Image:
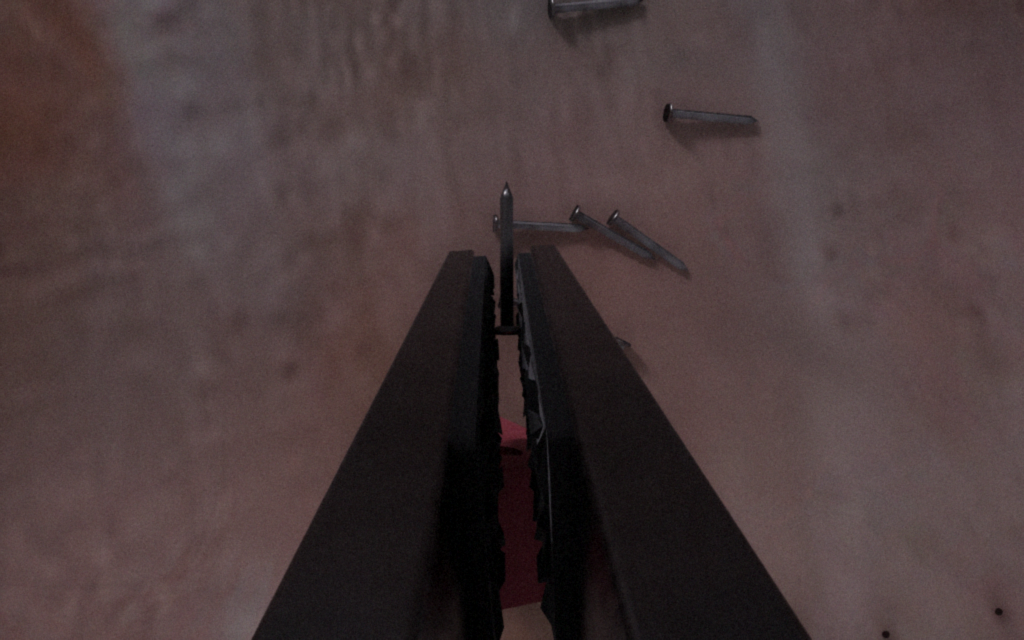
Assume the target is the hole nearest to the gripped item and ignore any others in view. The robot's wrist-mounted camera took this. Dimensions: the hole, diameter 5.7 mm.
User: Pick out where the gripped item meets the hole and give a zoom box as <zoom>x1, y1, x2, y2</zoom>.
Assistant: <zoom>270, 60, 760, 550</zoom>
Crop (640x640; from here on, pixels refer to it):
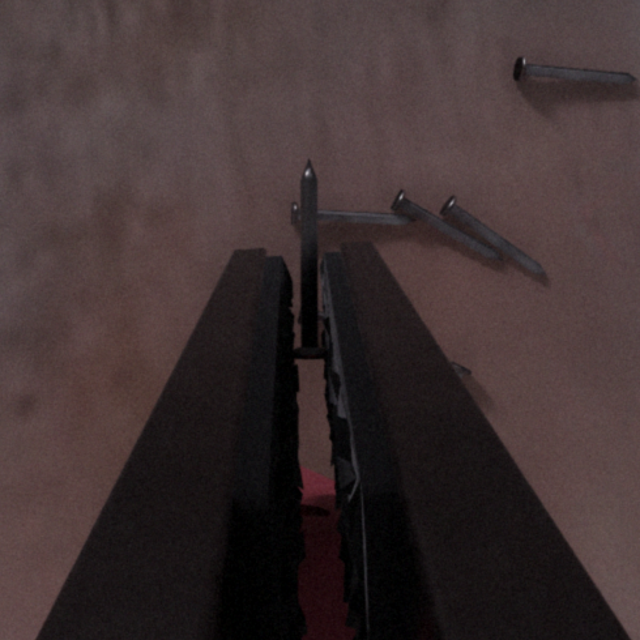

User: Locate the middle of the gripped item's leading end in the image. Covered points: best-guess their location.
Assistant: [309, 357]

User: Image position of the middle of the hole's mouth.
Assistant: [308, 510]

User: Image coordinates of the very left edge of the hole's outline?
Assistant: [287, 507]

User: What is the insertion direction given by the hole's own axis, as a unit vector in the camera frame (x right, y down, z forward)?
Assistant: [-0.14, 0.99, 0.00]

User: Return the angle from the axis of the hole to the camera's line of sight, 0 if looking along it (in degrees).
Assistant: 76

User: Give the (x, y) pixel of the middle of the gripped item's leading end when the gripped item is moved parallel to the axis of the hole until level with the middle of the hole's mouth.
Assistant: [288, 513]

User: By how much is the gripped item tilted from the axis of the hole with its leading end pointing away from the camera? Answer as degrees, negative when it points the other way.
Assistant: 5

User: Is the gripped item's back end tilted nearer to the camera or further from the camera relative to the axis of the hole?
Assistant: nearer

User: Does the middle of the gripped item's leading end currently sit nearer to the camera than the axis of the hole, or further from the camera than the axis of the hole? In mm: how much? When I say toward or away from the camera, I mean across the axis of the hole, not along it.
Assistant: 3.1 mm nearer

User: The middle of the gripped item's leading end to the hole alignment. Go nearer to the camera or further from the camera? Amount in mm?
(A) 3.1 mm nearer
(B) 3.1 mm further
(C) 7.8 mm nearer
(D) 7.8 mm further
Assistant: B

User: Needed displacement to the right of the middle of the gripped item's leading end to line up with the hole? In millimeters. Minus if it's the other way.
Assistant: 2.5

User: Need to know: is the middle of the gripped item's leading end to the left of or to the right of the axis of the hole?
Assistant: left
